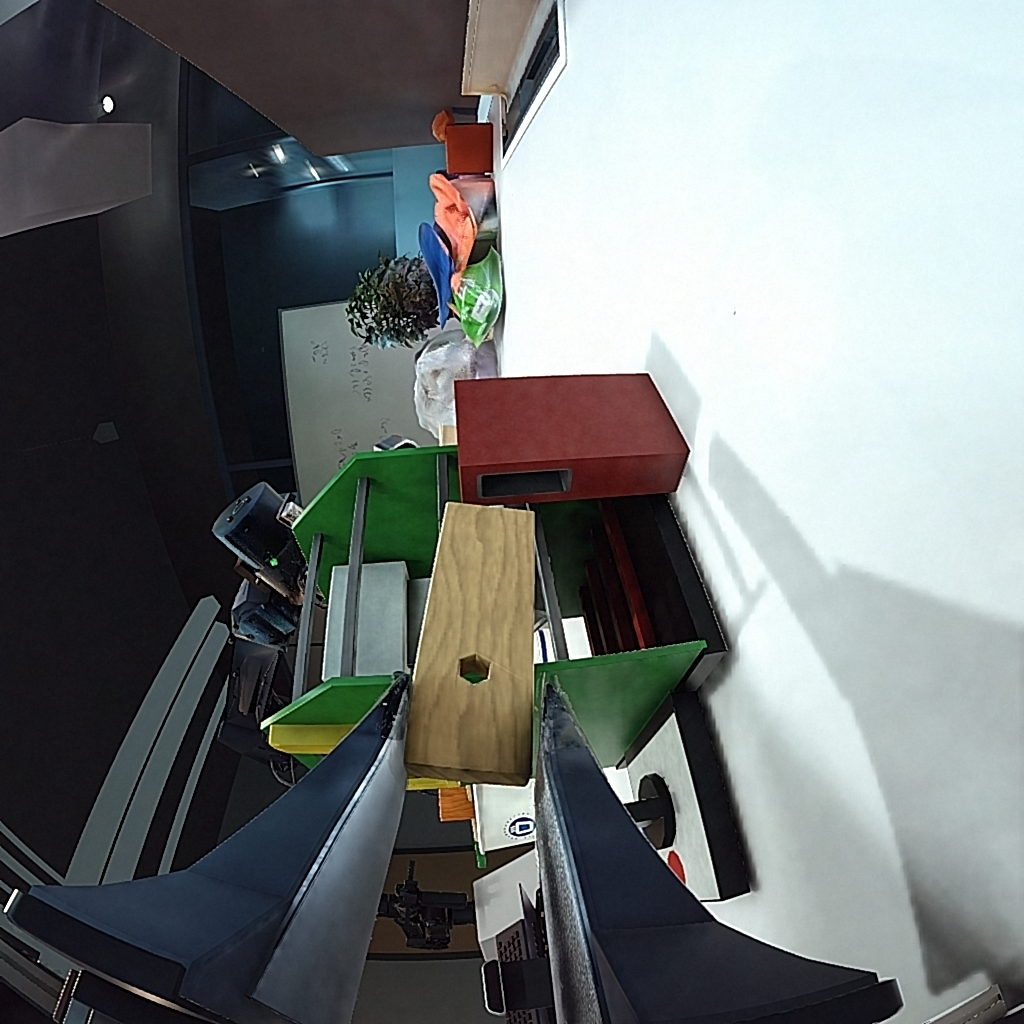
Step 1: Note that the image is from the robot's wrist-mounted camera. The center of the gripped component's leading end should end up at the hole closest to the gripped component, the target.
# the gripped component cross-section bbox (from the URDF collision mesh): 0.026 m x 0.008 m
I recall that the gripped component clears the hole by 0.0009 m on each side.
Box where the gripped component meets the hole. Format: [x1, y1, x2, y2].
[290, 410, 740, 860]
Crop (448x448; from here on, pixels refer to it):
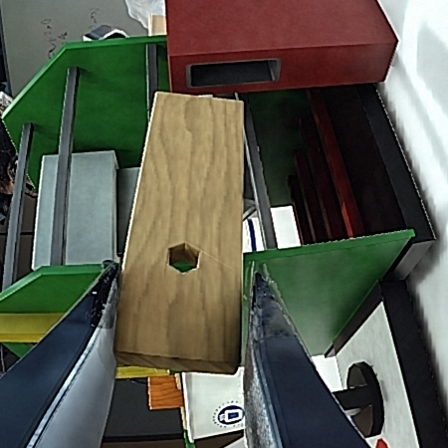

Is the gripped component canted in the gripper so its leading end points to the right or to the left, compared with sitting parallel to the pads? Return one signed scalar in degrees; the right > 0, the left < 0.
0

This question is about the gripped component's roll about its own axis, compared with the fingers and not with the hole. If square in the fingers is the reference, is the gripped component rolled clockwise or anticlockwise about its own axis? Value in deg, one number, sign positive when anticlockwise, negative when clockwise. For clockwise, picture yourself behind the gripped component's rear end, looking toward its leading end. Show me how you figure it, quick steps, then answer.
Across its leading end, its midline runs from (155, 100) to (241, 109)
Square in the fingers, that would run from (155, 103) to (242, 106)
So it's rolled about 5° clockwise
Final answer: -5

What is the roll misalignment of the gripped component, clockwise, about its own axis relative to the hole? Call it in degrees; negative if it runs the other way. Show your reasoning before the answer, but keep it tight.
Across its leading end, its midline runs from (155, 100) to (241, 109)
Matched to the hole, that would run from (155, 103) to (242, 106)
So it's rolled about 6° clockwise
Final answer: +6

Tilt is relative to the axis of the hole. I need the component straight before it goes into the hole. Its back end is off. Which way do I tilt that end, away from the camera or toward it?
Away from the camera.

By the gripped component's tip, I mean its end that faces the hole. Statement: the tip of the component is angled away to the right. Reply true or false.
true

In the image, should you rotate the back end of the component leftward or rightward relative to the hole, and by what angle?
Rightward, 8°

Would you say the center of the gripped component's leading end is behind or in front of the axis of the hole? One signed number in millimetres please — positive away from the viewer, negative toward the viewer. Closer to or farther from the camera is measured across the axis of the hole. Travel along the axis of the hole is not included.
-2.9
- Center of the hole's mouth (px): (233, 73)
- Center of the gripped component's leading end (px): (198, 105)
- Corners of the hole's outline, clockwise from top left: (190, 65), (277, 59), (274, 80), (191, 86)
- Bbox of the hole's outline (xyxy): [190, 59, 277, 86]
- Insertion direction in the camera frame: [-0.12, -0.74, 0.66]
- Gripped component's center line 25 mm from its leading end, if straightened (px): (207, 174)
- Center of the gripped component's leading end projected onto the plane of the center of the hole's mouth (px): (195, 72)
